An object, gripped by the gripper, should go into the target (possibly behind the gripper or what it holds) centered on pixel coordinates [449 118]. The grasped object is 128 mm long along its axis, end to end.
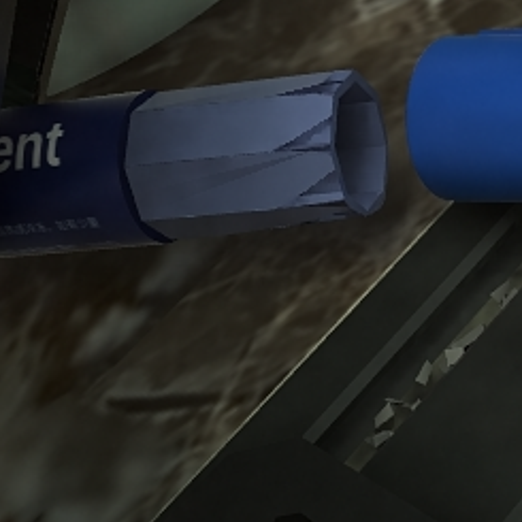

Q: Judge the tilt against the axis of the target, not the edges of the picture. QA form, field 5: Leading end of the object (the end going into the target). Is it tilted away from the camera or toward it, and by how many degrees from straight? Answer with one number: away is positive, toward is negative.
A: 12°

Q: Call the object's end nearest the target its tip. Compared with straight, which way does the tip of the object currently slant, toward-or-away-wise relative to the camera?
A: Away from the camera

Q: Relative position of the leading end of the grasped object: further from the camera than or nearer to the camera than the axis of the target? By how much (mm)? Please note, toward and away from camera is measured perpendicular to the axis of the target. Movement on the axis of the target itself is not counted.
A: Nearer, 11.3 mm

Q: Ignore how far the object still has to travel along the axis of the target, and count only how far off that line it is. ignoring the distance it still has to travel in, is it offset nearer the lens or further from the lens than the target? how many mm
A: nearer the lens, 11.3 mm

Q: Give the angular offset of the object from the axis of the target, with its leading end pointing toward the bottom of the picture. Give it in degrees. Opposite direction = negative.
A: -6

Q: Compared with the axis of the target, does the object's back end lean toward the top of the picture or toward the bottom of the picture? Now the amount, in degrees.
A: Down, 6°

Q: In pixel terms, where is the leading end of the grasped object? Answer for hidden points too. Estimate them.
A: x=361, y=144

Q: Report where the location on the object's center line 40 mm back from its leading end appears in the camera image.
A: x=79, y=174

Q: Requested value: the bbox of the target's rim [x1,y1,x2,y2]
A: [408, 42, 488, 193]

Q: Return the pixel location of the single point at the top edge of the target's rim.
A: x=449, y=41

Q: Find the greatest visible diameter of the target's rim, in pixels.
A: 151 px

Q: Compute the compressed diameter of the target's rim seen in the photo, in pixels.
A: 80 px

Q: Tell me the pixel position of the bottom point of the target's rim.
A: x=449, y=195

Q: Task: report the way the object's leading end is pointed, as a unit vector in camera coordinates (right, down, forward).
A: [0.95, -0.09, -0.31]

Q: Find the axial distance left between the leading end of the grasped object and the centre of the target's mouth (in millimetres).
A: 5.5 mm

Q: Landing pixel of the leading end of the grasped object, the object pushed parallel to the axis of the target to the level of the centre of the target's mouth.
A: x=399, y=145
